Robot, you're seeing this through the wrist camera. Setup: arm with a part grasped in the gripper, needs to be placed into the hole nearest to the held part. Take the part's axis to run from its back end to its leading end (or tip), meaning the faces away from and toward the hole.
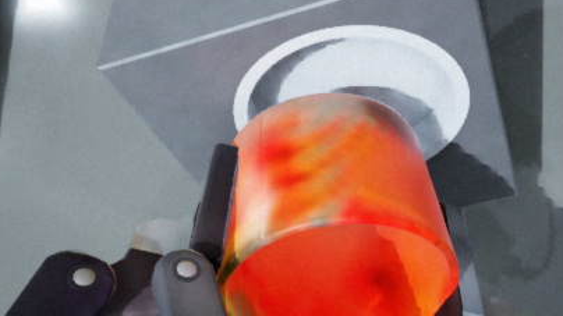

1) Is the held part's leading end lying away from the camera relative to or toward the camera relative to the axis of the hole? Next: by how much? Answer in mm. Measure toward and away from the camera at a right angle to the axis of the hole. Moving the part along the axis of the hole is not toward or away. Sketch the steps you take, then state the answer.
Leading end at (323, 160), hole at (352, 114)
Gap along the axis ≈ 5.5 mm
Pushed straight in, it lands at (322, 145)
Its miss has a component of 28.9 px away from the camera
Scale that way ≈ 2.31 px/mm
Offset = 28.9 / 2.31 = 12.5 mm
Answer: away, 12.5 mm
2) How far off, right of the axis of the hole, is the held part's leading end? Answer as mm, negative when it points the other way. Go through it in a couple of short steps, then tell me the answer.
Leading end at (323, 160), hole at (352, 114)
Gap along the axis ≈ 5.5 mm
Pushed straight in, it lands at (322, 145)
Its miss has a component of 32.1 px left
Scale that way ≈ 3.61 px/mm
Offset = 32.1 / 3.61 = 8.9 mm
Answer: -8.9
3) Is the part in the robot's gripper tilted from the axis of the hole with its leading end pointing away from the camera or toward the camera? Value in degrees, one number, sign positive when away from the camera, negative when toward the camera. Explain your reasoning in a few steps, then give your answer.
Leading end at (323, 160)
30 mm back along its center line: (334, 249)
If it were straight, that would be at (328, 256)
The difference has a component of 6.1 px toward the camera
At about 2.04 px/mm, that's 6.1 / 2.04 = 3.0 mm
Its back end leans asin(3.0 / 30) = 6° that way, so its leading end points away from the camera
Answer: 6
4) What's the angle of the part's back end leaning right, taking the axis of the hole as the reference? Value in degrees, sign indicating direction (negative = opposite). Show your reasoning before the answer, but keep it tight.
Leading end at (323, 160)
30 mm back along its center line: (334, 249)
If it were straight, that would be at (328, 256)
The difference has a component of 6.8 px right
At about 4.04 px/mm, that's 6.8 / 4.04 = 1.7 mm
Its back end leans asin(1.7 / 30) = 3° that way, so its leading end points left
Answer: 3
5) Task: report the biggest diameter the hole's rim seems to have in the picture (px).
209 px
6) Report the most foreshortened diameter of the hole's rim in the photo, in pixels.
137 px
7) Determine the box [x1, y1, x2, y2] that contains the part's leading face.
[227, 89, 416, 219]
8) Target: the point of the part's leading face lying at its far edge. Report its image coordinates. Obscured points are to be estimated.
(329, 219)
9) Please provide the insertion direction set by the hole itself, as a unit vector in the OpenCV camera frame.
[-0.06, -0.75, 0.66]
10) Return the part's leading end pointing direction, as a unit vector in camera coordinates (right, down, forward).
[-0.11, -0.68, 0.73]
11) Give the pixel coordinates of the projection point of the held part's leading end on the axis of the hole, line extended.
(353, 129)
